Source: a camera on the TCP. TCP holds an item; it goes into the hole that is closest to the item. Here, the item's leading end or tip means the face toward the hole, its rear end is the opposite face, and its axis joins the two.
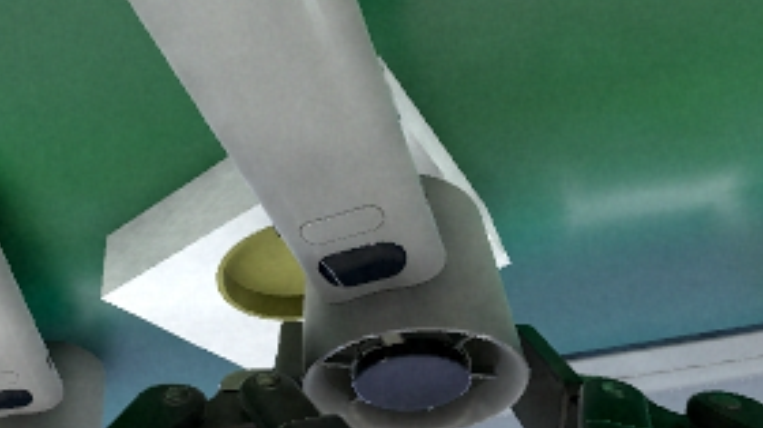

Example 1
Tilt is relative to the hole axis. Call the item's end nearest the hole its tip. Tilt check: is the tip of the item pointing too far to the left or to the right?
right
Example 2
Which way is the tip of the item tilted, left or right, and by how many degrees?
Right, 7 degrees
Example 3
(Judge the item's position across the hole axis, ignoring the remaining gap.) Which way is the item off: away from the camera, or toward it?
toward
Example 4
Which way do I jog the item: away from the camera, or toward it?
away
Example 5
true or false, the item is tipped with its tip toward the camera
false
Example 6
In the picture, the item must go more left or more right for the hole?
More left
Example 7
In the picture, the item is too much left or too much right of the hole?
Too much right
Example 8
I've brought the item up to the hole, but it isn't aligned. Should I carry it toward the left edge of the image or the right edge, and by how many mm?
The left edge, 33 mm
